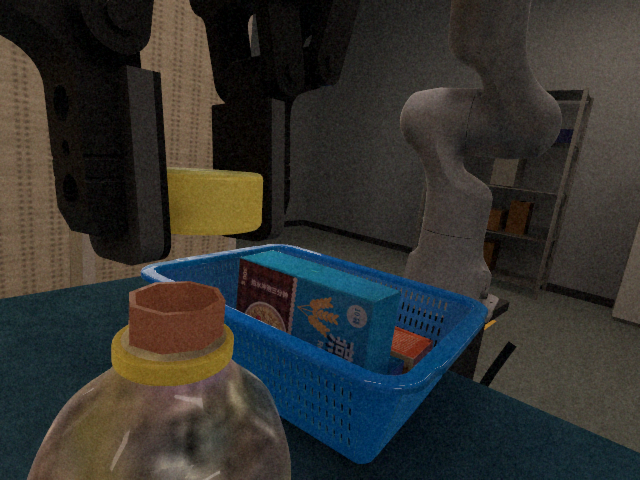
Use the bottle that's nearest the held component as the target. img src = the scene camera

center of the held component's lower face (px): (201, 225)
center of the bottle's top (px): (177, 296)
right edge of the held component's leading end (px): (260, 226)
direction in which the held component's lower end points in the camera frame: [-0.07, 0.98, 0.18]
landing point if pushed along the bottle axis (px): (197, 297)
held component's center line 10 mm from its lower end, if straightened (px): (204, 185)
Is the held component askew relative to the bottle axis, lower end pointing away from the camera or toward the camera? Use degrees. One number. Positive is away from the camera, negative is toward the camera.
-2
